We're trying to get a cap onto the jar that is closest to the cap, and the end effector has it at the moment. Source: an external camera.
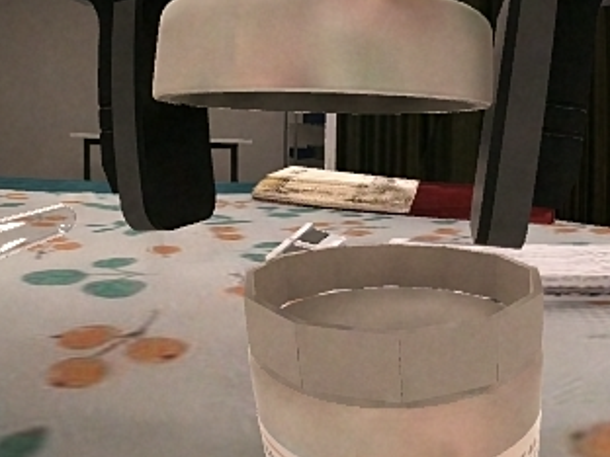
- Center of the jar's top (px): (392, 274)
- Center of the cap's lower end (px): (323, 105)
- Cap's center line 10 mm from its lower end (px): (325, 44)
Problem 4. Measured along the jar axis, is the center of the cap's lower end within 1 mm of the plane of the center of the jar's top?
No
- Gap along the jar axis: 27.2 mm
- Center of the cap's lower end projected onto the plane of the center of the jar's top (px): (324, 271)
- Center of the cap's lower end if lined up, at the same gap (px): (392, 106)
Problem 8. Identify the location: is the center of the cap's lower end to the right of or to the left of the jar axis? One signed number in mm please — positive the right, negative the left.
-11.1
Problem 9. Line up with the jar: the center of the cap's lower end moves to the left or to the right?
Right
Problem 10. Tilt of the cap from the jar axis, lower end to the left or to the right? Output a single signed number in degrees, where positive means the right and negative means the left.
0
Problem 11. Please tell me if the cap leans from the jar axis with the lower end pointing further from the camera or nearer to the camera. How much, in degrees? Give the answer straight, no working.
Further, 1°
